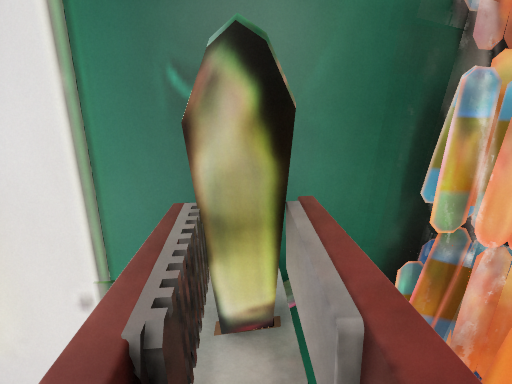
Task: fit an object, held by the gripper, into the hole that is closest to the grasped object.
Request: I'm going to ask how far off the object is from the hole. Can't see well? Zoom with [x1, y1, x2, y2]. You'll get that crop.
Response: [90, 110, 360, 380]
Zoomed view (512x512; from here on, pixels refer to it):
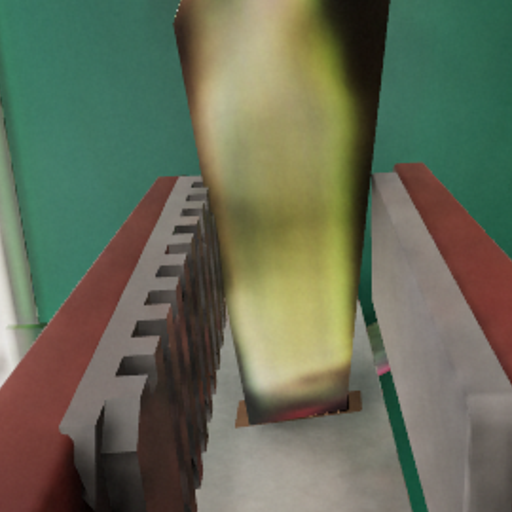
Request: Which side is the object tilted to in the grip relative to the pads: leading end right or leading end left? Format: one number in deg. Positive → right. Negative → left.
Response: -0.2
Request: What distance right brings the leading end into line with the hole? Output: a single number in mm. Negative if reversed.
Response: +0.2
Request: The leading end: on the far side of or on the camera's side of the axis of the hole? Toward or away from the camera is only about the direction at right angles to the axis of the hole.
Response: Camera's side
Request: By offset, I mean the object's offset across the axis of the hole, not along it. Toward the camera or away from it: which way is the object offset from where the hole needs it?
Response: Toward
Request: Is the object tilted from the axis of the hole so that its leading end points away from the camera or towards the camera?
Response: Away
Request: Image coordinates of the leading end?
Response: (298, 408)
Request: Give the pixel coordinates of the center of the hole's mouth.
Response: (299, 408)
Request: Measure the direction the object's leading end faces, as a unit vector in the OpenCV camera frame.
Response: [0.01, 0.74, 0.67]
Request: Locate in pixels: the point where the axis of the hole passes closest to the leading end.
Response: (299, 393)
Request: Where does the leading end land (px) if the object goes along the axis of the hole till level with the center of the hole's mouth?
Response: (299, 424)
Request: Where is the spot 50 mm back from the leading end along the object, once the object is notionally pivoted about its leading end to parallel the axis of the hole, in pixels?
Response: (284, 155)
